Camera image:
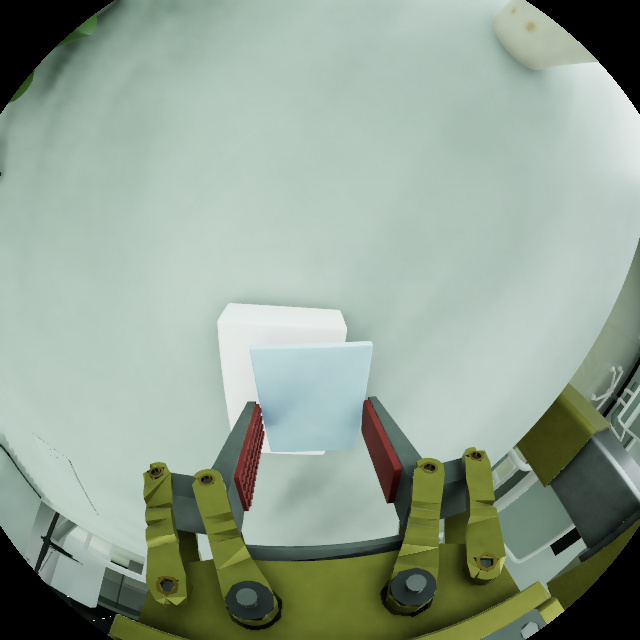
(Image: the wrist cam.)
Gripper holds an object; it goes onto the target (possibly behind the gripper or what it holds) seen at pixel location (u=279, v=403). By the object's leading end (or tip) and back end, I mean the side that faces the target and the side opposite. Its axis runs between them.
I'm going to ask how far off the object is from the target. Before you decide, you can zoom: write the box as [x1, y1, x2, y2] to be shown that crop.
[120, 170, 500, 550]
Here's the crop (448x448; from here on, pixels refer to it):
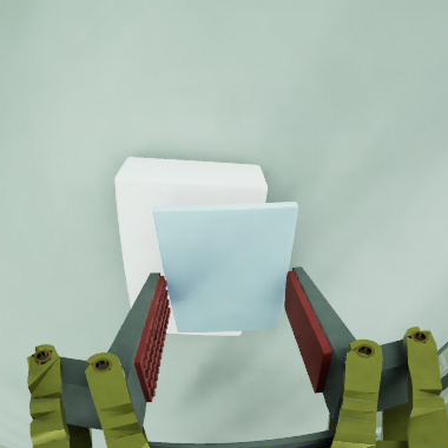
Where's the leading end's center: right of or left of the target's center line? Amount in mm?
right, 19 mm
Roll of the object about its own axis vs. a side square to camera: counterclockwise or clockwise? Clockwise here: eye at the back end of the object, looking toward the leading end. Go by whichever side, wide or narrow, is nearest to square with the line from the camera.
clockwise
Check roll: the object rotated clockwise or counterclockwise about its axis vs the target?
counterclockwise
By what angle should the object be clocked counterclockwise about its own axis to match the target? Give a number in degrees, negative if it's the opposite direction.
-6
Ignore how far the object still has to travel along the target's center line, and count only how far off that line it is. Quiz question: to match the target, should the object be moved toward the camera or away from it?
Away from it
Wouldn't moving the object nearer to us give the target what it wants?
No
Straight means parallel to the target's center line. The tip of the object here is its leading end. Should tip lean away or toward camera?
away
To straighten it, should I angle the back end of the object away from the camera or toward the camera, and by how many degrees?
Toward the camera, 4 degrees
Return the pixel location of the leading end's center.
x=226, y=278
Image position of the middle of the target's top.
x=187, y=275
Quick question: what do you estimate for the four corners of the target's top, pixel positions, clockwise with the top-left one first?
x=113, y=176, x=269, y=186, x=241, y=336, x=134, y=331
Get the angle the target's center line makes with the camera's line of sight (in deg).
44°
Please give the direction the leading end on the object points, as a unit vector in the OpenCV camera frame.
[-0.07, -0.49, 0.87]
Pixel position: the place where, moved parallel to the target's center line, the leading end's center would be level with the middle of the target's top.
x=225, y=264
